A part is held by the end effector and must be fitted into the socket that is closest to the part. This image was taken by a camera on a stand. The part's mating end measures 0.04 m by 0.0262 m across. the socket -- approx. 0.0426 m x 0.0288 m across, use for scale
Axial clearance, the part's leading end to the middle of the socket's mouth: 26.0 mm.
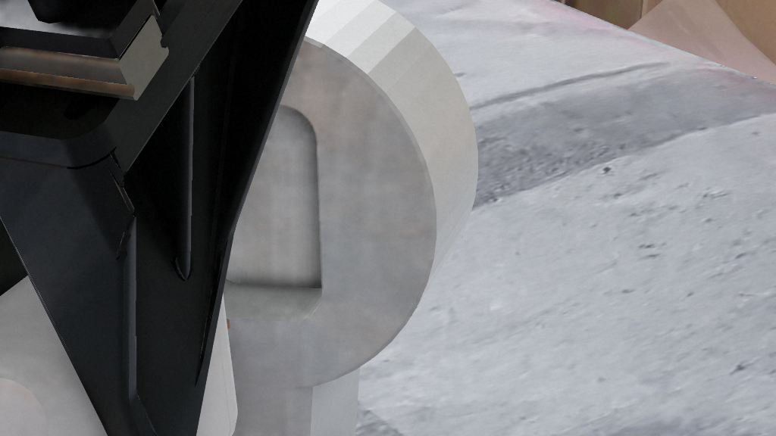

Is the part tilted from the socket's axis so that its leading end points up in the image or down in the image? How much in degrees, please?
Up, 9 degrees

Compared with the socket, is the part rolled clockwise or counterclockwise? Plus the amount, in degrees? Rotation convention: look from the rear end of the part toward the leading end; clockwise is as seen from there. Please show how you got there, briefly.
Across its leading end, its midline runs from [209, 252] to [218, 322]
Matched to the socket, that would run from [209, 252] to [218, 322]
So it's rolled about 0°
Final answer: 0 degrees

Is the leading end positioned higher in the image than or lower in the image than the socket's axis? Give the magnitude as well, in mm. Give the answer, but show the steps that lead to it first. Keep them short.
Leading end at [214, 287], socket at [245, 212]
Gap along the axis ≈ 26.0 mm
Pushed straight in, it lands at [258, 239]
Its miss has a component of 25.9 px down in the image
Scale that way ≈ 5.06 px/mm
Offset = 25.9 / 5.06 = 5.1 mm
Final answer: Lower, 5.1 mm

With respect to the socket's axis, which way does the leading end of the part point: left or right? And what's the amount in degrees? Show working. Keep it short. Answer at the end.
Leading end at [214, 287]
30 mm back along its center line: [117, 371]
If it were straight, that would be at [154, 352]
The difference has a component of 40.9 px left
At about 5.84 px/mm, that's 40.9 / 5.84 = 7.0 mm
Its rear end leans asin(7.0 / 30) = 13° that way, so its leading end points right
Final answer: Right, 13 degrees
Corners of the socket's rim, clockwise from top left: [165, 99], [315, 105], [323, 324], [178, 314]
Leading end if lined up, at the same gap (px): [199, 259]
